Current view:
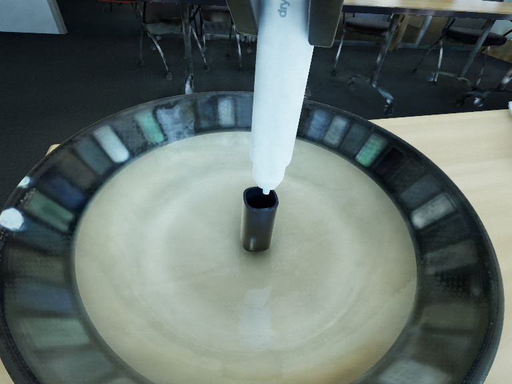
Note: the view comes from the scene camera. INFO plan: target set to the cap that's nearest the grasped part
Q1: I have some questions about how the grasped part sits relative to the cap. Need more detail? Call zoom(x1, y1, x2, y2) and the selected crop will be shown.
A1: zoom(210, 130, 310, 230)
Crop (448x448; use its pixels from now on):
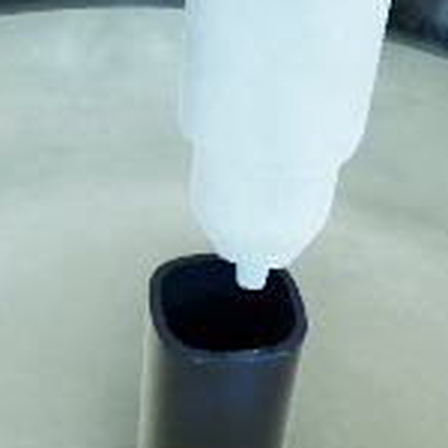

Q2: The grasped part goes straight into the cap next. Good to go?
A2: Not yet. Tilt the grasped part's rear end 4° farther from the camera, pivoting on its lower end. Shift the grasped part 2 mm left and 2 mm closer to the camera. Then push it straight in.
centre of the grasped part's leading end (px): (250, 282)
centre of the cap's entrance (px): (227, 303)
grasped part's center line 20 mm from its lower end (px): (268, 147)
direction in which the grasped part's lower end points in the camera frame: [-0.06, 0.69, 0.72]
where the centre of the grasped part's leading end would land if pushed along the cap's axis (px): (249, 294)
